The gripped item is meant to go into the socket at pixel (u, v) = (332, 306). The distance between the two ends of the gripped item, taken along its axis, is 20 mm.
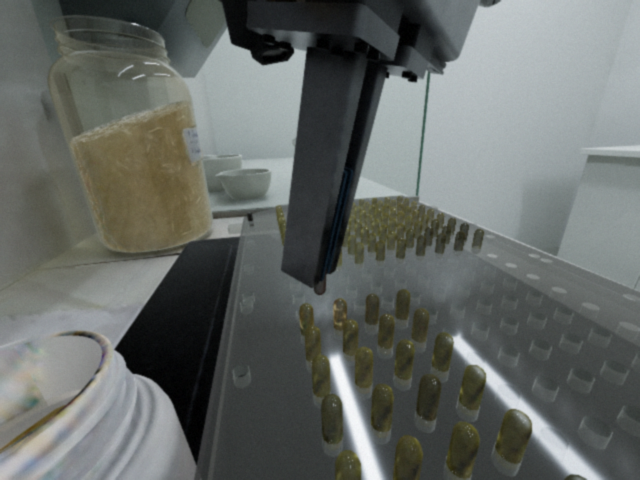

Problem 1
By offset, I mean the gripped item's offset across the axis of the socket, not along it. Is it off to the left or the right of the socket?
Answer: left
